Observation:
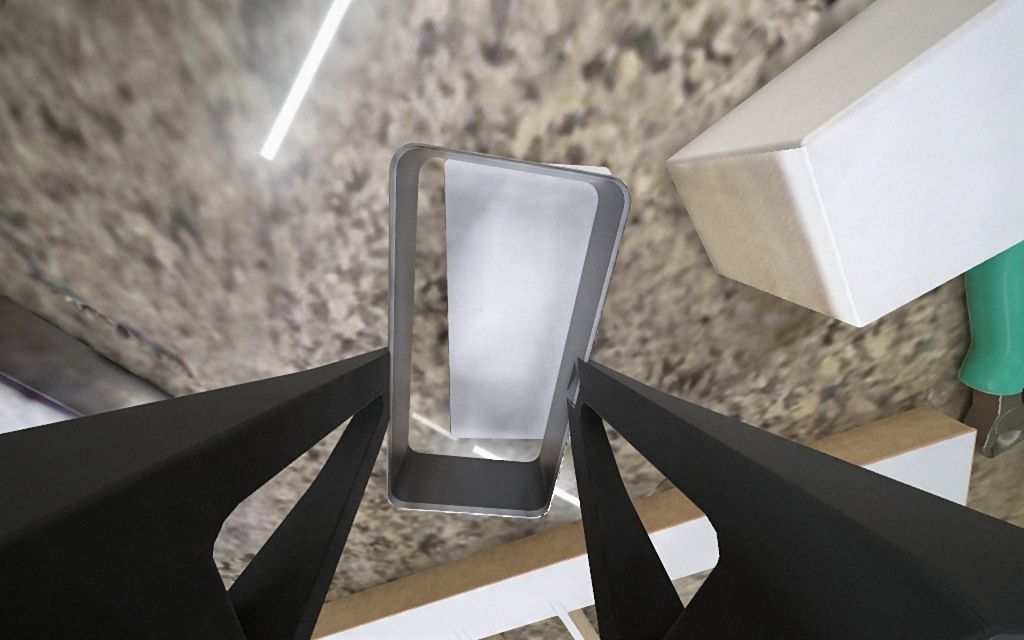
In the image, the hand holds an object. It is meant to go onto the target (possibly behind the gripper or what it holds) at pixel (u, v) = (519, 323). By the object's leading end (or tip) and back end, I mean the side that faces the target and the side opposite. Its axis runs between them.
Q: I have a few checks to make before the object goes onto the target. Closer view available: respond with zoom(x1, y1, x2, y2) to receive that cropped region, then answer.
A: zoom(140, 30, 690, 580)
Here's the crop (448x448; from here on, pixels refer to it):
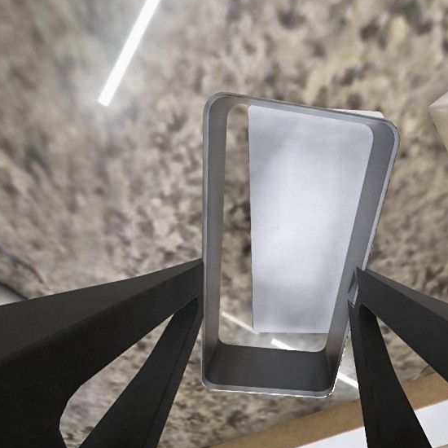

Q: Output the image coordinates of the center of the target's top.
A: [308, 239]

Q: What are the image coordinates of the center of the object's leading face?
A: [285, 251]

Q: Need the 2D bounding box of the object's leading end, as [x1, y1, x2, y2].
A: [216, 98, 379, 353]

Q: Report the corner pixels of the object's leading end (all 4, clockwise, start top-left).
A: [225, 98], [379, 123], [325, 353], [216, 344]

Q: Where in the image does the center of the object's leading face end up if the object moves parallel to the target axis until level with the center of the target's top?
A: [285, 244]

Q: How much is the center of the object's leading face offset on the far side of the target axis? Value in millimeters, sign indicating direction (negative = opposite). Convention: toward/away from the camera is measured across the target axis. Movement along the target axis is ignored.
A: 2

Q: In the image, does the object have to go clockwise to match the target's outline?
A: No.
